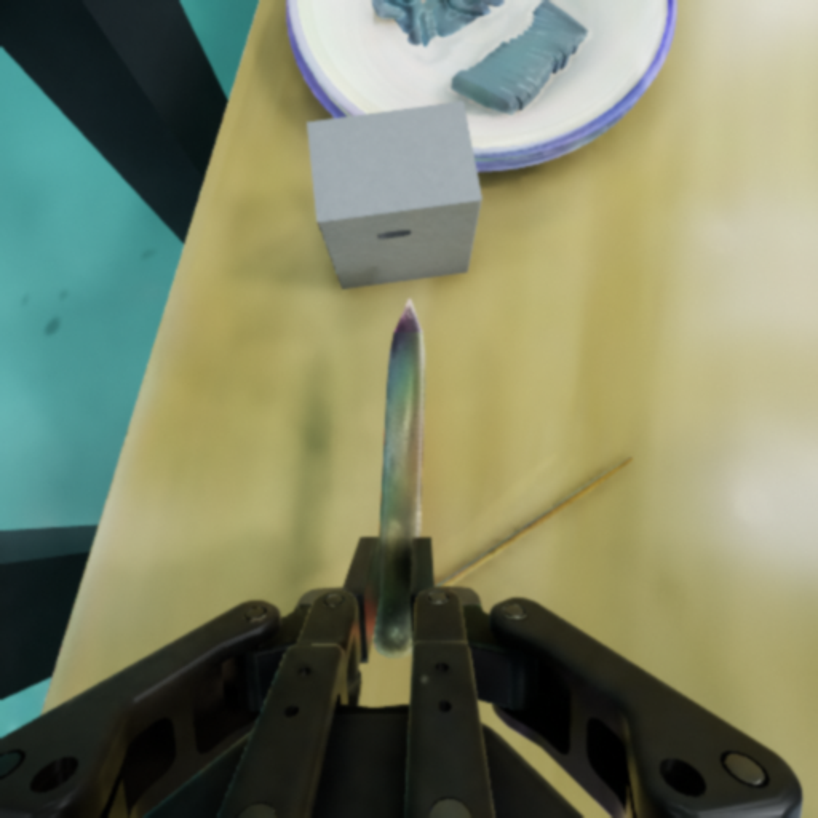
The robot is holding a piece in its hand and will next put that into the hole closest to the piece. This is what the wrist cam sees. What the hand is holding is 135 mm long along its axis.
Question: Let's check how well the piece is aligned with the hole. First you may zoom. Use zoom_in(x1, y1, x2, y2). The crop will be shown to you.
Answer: zoom_in(240, 110, 540, 410)
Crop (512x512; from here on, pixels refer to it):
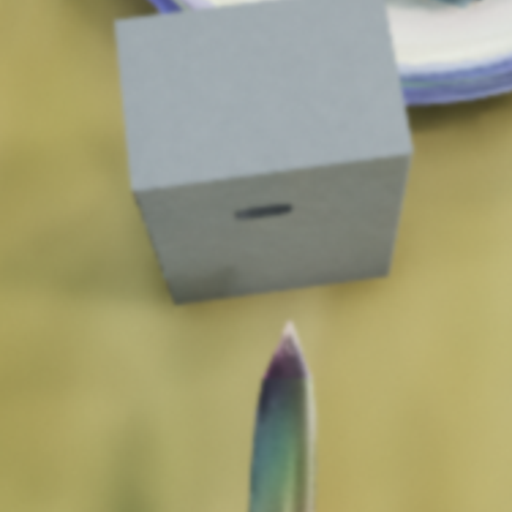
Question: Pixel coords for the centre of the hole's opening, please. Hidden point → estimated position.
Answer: (262, 212)
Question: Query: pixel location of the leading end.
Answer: (289, 320)
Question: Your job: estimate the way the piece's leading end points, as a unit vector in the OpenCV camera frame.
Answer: [0.04, -0.97, 0.22]
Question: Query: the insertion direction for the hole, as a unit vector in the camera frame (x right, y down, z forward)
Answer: [-0.13, -0.97, 0.21]
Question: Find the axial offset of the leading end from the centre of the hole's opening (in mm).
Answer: 32.7 mm
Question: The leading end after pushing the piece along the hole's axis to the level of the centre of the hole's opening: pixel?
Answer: (272, 200)
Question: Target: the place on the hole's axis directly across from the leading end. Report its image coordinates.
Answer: (279, 329)
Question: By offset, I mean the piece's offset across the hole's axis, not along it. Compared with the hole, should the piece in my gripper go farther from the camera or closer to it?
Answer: It should go farther from the camera.
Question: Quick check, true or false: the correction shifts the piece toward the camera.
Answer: False
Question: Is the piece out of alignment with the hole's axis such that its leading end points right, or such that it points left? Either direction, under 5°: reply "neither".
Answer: Right
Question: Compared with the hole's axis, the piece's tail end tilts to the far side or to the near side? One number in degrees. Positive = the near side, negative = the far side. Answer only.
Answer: 1
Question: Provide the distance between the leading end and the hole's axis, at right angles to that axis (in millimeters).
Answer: 5.0 mm
